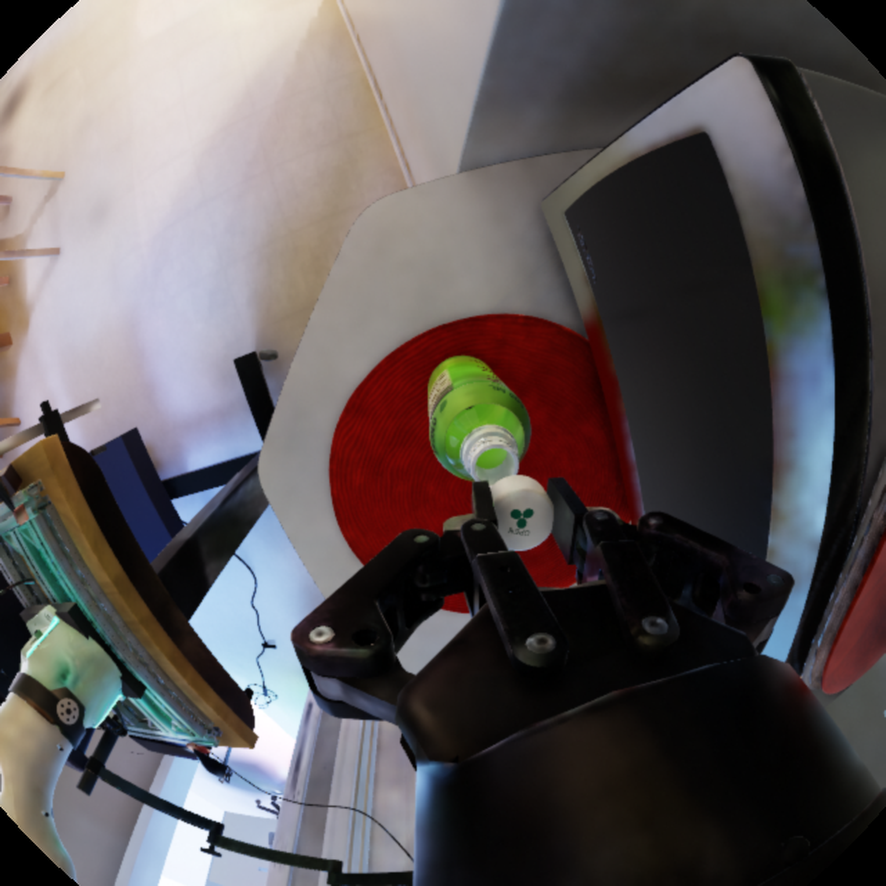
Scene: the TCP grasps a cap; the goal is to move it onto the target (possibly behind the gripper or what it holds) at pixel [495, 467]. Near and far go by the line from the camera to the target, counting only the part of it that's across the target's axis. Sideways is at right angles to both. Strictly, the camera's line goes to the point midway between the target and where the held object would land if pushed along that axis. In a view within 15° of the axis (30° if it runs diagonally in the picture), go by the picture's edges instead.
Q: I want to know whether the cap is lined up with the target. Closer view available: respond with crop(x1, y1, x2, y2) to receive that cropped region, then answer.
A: crop(440, 390, 610, 560)
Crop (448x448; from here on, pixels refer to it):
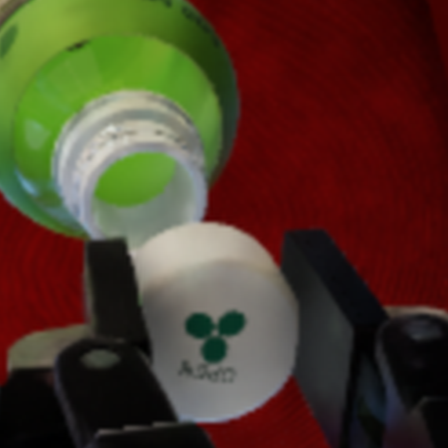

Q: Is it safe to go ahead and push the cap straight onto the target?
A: Not yet. Tilt the cap's tail end 6° farther from the camera, pivoting on its leading end. Shift the cap 1.7 mm left and 9.0 mm closer to the camera. Then slide it straight on.

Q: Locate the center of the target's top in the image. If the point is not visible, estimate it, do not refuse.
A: x=144, y=201

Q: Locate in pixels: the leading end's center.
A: x=197, y=301

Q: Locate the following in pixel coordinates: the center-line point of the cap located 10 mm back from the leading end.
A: x=207, y=325

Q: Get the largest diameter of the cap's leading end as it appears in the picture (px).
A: 172

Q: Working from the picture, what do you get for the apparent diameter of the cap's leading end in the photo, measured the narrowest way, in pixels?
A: 154

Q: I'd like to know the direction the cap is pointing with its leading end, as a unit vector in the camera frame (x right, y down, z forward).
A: [0.00, -0.25, 0.97]

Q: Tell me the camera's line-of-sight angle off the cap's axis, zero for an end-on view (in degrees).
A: 26

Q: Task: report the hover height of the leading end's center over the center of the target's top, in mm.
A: 27.2

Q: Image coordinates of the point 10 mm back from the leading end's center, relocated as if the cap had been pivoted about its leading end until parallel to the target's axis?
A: x=209, y=330

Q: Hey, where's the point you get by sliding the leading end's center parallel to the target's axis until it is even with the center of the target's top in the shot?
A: x=168, y=236
